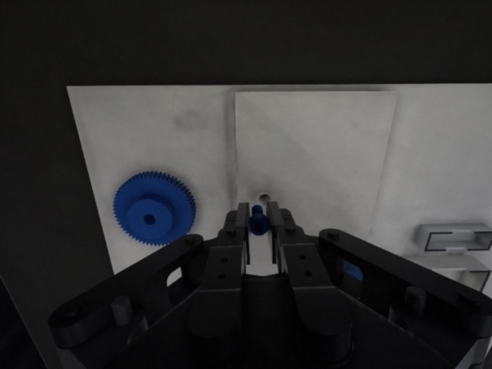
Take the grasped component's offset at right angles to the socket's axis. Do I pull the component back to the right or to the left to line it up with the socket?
right
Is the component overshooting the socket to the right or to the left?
left
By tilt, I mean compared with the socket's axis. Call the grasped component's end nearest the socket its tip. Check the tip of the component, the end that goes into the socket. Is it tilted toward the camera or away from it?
Away from it
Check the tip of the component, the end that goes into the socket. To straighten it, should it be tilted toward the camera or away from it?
Toward the camera
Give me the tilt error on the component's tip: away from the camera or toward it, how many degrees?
Away from the camera, 5°
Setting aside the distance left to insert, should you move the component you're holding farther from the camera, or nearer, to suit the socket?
Nearer
